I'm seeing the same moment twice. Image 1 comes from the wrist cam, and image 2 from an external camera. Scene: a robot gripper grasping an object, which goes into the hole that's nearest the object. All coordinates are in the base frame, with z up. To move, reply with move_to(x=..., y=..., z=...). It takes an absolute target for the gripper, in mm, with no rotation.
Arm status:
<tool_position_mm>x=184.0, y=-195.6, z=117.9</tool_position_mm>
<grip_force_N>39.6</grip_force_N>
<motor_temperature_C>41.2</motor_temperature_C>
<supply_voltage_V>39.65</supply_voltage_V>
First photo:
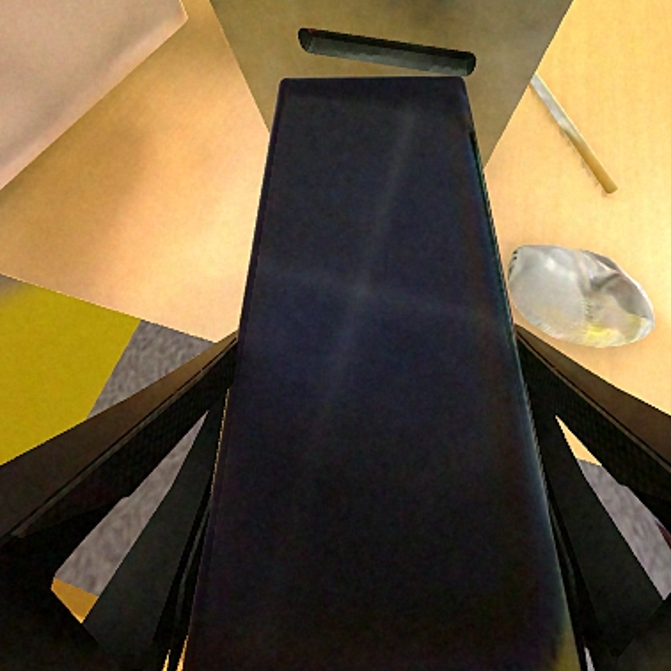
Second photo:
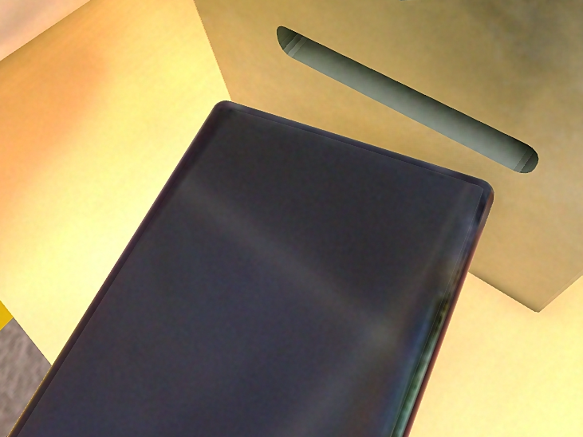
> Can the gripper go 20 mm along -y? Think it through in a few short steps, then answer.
Now at x=184.0, y=-195.6, z=117.9
Move by x=0.0, y=-20.0, z=0.0
x: 184.0 + 0.0 = 184.0
y: -195.6 - 20.0 = -215.6
z: 117.9 + 0.0 = 117.9
So: move_to(x=184.0, y=-215.6, z=117.9)
